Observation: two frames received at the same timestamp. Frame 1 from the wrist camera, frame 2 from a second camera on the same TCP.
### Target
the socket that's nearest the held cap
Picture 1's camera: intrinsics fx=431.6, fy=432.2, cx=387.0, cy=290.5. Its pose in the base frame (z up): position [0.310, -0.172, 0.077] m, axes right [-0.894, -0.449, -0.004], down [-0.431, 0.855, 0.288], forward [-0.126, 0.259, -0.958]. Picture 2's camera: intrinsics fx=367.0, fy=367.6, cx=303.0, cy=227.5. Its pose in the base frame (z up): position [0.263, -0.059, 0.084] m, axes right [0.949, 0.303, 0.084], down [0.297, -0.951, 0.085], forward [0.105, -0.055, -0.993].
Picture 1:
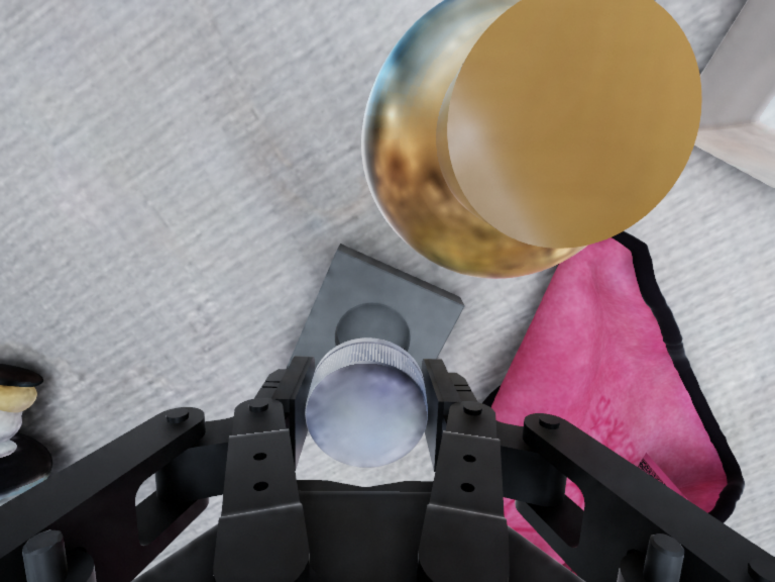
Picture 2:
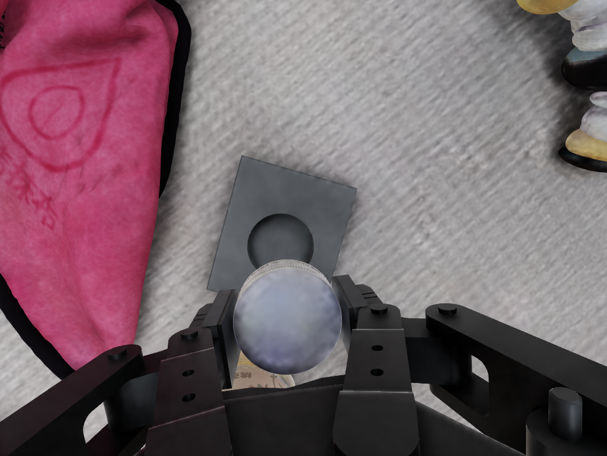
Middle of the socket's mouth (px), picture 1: (372, 338)
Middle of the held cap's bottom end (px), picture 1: (368, 389)
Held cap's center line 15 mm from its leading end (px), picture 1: (366, 413)
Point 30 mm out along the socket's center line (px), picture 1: (370, 363)
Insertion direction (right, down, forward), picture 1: [0.00, -0.29, 0.96]
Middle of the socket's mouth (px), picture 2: (280, 246)
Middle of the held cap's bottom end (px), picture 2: (286, 308)
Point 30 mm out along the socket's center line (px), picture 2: (282, 254)
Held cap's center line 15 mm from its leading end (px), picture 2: (287, 320)
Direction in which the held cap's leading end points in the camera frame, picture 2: [-0.07, -0.07, 0.99]
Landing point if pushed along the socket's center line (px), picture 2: (281, 269)
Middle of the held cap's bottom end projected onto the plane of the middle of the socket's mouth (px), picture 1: (375, 313)
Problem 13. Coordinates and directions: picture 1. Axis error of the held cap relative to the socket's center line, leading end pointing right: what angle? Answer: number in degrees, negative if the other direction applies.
-1
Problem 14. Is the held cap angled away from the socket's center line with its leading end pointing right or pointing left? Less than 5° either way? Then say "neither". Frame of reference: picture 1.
neither
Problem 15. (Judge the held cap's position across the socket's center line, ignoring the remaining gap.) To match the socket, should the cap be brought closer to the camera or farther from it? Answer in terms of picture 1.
Farther
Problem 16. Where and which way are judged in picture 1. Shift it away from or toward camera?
Away
